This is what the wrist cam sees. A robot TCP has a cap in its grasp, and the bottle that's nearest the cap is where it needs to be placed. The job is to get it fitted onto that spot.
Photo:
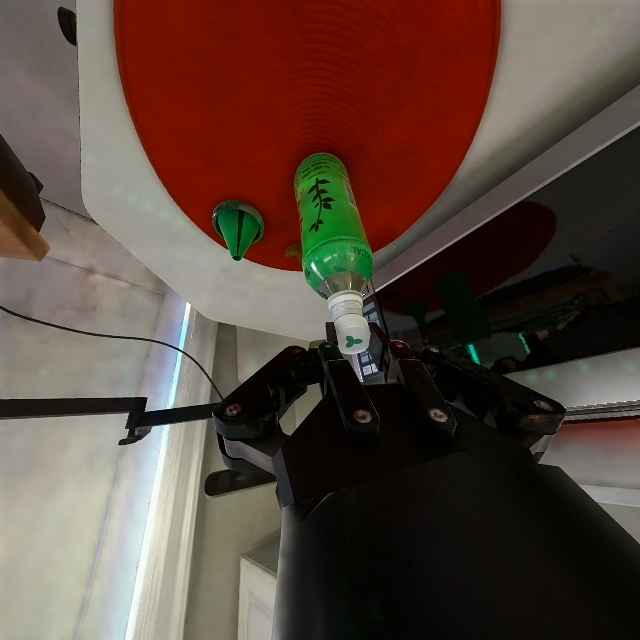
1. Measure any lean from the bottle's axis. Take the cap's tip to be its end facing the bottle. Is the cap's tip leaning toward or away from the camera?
It's leaning away from the camera.
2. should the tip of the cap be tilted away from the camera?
no
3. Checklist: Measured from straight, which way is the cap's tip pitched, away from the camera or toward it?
The tip is pitched 27° away from the camera.
